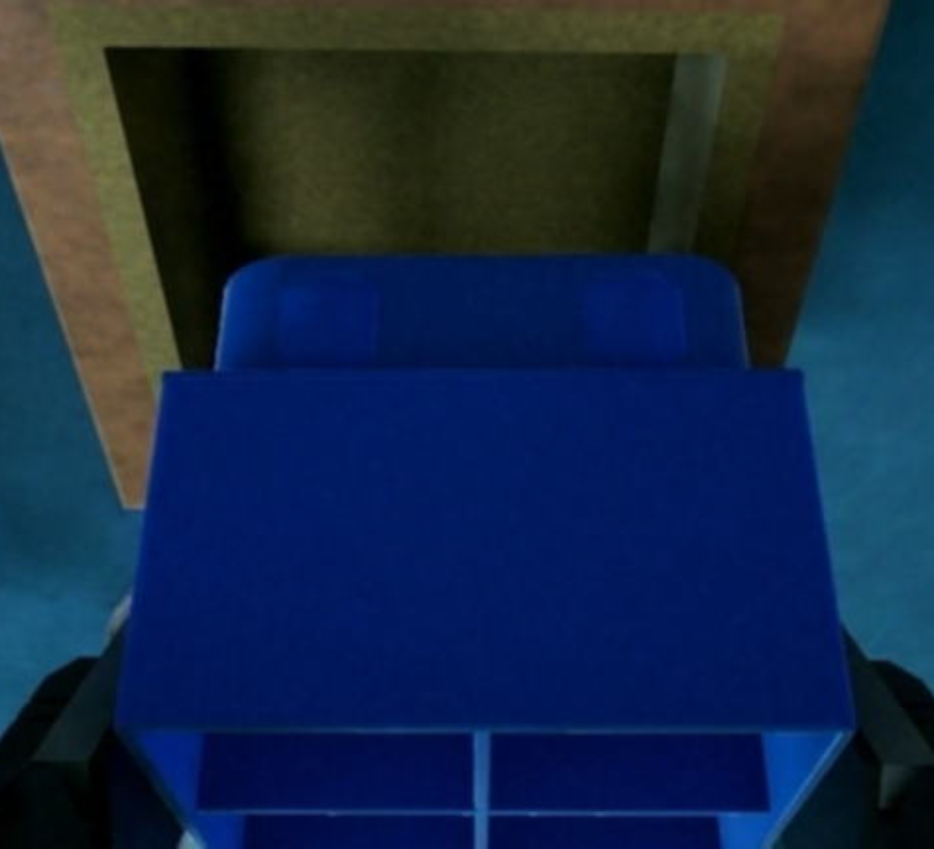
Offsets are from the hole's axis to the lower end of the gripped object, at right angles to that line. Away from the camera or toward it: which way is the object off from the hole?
away

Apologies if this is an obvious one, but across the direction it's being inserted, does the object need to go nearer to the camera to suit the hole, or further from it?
nearer

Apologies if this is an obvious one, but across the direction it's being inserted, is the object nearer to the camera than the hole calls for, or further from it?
further

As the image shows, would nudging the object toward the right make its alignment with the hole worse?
Yes

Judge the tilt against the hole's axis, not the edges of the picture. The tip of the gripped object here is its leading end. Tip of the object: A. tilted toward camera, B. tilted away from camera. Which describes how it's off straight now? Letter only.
A

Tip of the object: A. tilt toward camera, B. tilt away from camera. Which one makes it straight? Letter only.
B
